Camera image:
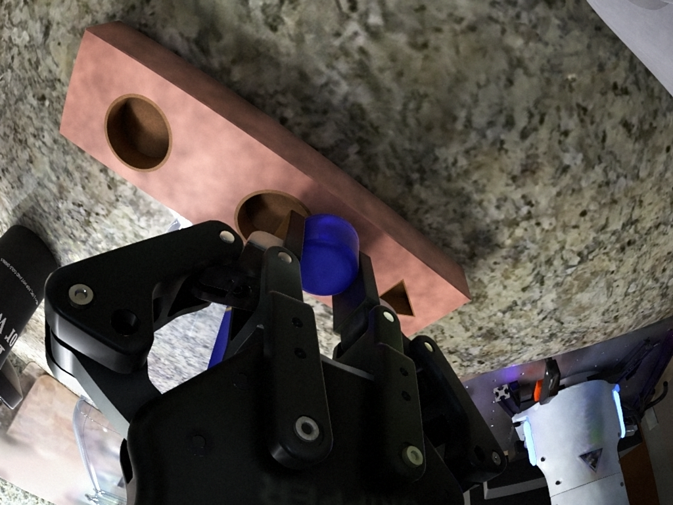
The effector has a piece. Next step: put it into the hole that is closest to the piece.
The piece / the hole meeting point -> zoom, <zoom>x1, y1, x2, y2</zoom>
<zoom>150, 40, 470, 360</zoom>
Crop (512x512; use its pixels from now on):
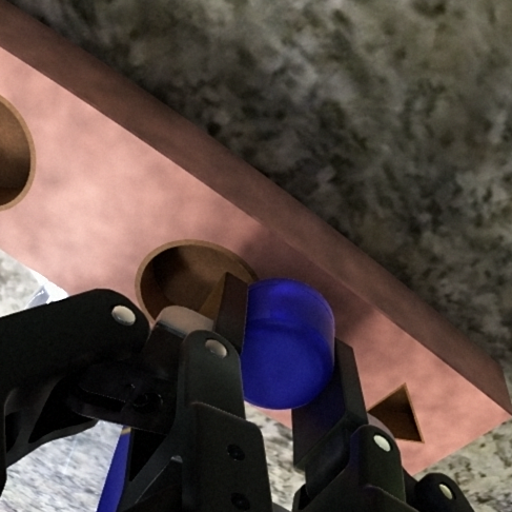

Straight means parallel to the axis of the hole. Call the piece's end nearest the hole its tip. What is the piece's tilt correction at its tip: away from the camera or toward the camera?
The tip needs 8° toward the camera.

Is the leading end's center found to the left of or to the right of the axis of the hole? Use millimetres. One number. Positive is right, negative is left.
+25

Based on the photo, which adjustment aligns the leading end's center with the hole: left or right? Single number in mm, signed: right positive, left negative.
-25

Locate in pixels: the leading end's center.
[280, 325]

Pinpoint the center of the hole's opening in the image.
[198, 297]

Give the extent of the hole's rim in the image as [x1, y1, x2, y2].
[140, 245, 259, 343]

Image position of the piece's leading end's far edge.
[267, 366]

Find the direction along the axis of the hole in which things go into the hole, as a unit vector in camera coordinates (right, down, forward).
[0.08, -0.66, 0.75]

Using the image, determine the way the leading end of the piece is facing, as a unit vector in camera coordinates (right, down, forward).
[0.05, -0.56, 0.83]

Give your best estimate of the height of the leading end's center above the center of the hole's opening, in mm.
5 mm

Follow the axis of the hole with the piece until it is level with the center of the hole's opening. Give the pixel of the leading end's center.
[282, 315]
